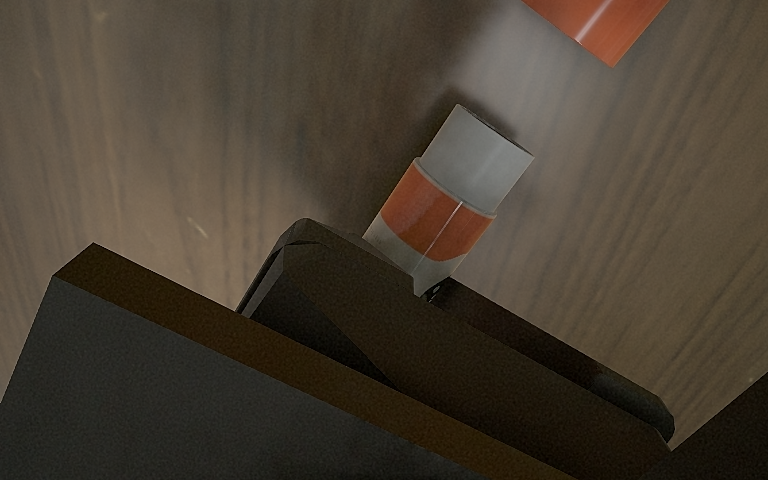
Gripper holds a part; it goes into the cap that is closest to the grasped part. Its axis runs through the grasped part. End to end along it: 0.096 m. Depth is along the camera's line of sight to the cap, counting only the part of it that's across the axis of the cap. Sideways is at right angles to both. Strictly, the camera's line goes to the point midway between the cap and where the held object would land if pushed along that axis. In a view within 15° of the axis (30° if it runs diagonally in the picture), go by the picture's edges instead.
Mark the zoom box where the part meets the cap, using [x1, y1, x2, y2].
[308, 0, 768, 460]
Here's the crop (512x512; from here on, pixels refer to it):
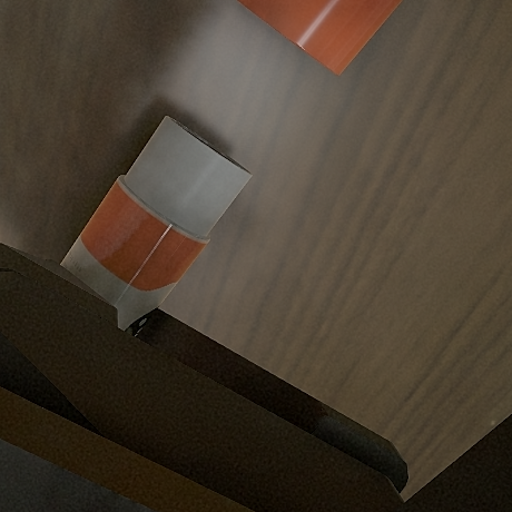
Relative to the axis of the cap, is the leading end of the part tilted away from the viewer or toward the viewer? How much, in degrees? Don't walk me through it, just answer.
10° away
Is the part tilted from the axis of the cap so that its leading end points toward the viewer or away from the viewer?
away
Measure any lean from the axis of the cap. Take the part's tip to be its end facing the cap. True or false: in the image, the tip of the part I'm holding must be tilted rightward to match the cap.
True
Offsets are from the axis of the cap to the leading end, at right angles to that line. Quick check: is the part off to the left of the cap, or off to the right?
It's off to the right.
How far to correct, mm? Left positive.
1.7 mm
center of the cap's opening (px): (284, 35)
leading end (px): (209, 144)
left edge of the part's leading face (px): (166, 115)
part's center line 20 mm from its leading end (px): (159, 214)
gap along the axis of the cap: 26.8 mm
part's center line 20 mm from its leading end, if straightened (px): (158, 209)
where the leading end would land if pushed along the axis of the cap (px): (291, 40)
